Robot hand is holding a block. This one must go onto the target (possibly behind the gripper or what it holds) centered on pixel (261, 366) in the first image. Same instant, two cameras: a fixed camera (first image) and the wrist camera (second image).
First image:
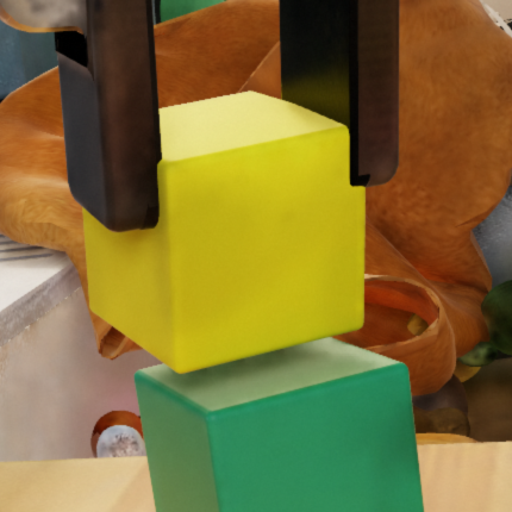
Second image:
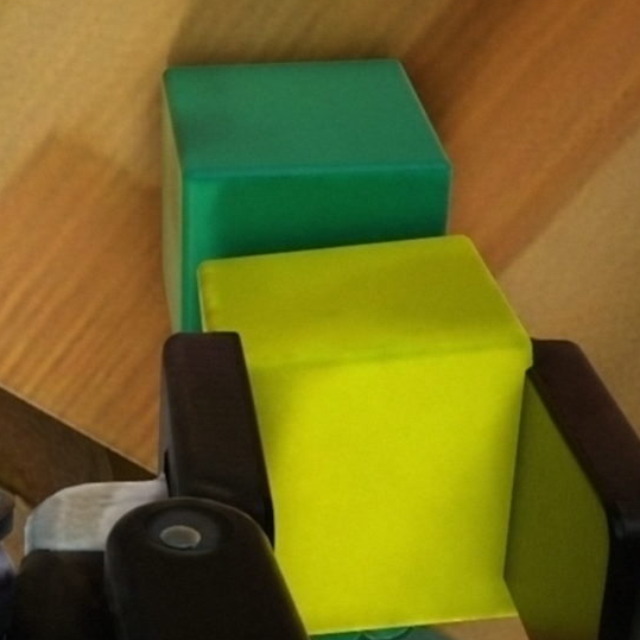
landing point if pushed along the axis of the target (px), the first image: [226, 360]
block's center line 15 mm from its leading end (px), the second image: [360, 429]
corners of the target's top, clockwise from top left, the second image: [184, 175], [453, 164], [434, 389], [183, 399]
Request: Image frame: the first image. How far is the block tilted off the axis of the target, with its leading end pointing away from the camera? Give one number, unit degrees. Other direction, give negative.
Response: +8
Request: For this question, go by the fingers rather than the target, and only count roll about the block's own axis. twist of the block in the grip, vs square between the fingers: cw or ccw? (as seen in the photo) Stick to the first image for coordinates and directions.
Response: ccw
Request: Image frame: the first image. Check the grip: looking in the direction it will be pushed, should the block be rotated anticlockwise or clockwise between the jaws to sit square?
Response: It should be rotated clockwise between the jaws.
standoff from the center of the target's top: 6.1 mm
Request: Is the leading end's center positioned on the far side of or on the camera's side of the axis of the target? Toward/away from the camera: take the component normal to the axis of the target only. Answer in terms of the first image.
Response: far side
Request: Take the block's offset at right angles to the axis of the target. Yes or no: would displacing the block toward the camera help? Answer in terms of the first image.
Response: Yes
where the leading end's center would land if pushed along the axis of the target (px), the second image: [331, 339]
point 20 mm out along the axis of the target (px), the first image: [242, 228]
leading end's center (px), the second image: [340, 369]
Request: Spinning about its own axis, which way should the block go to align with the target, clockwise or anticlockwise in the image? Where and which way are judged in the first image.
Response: It should go clockwise.
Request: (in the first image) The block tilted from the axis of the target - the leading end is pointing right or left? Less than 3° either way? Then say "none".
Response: left
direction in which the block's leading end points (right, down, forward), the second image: [0.01, -0.31, 0.95]
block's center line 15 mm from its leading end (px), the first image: [217, 222]
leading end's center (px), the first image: [220, 320]
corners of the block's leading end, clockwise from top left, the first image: [87, 312], [256, 272], [367, 330], [177, 377]
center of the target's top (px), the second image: [314, 286]
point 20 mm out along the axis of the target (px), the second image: [344, 388]
